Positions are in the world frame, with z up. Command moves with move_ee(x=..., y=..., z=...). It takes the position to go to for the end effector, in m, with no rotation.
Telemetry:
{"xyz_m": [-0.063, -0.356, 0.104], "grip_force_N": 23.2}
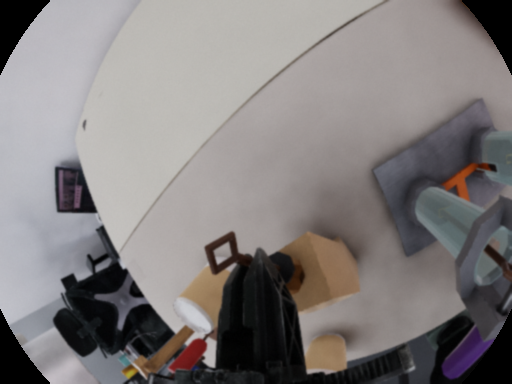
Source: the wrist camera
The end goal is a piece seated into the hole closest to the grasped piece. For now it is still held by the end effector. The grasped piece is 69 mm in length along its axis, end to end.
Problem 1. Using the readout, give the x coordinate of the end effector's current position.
-0.063 m

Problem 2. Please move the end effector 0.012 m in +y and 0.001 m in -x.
move_ee(x=-0.064, y=-0.344, z=0.104)
